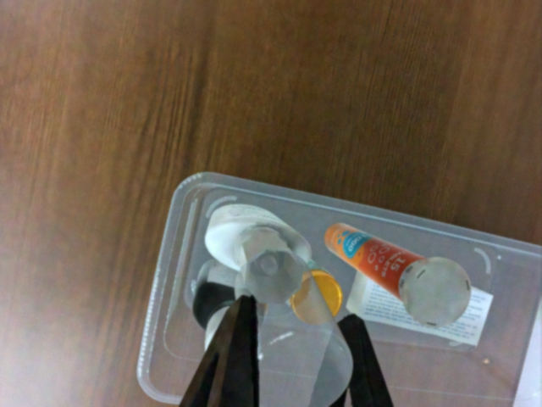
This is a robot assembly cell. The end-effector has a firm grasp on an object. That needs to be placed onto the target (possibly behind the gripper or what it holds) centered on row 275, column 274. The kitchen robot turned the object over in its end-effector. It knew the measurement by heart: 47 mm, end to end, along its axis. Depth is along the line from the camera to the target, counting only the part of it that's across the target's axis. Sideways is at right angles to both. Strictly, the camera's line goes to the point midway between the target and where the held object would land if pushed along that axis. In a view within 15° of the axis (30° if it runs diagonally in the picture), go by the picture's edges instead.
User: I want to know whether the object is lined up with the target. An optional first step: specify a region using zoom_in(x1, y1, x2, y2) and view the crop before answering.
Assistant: zoom_in(200, 177, 430, 407)
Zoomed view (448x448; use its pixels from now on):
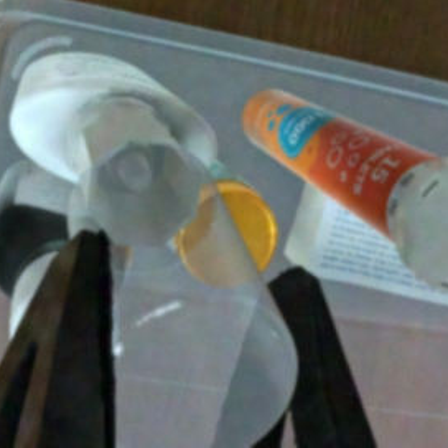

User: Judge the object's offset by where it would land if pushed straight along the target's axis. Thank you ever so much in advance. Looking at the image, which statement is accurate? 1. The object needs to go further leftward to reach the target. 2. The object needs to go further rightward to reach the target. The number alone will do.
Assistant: 2

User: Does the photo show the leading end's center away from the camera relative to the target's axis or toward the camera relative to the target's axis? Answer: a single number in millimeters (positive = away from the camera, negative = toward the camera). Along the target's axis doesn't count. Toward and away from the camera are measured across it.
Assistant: 1.4

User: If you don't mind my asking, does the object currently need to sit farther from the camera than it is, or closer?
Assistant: closer

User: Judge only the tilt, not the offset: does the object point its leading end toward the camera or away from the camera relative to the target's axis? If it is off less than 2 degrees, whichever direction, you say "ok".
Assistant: toward

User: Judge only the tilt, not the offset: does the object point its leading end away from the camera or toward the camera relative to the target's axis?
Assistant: toward
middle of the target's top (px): [145, 191]
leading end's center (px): [143, 210]
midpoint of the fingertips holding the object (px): [176, 278]
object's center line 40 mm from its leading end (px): [187, 355]
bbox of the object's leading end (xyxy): [66, 140, 217, 275]
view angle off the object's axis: 33 degrees
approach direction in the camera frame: [-0.15, -0.09, 0.98]
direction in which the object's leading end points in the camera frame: [-0.15, -0.30, 0.94]
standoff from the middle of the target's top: 5.7 mm
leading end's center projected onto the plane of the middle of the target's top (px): [139, 201]
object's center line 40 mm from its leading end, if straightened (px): [187, 305]
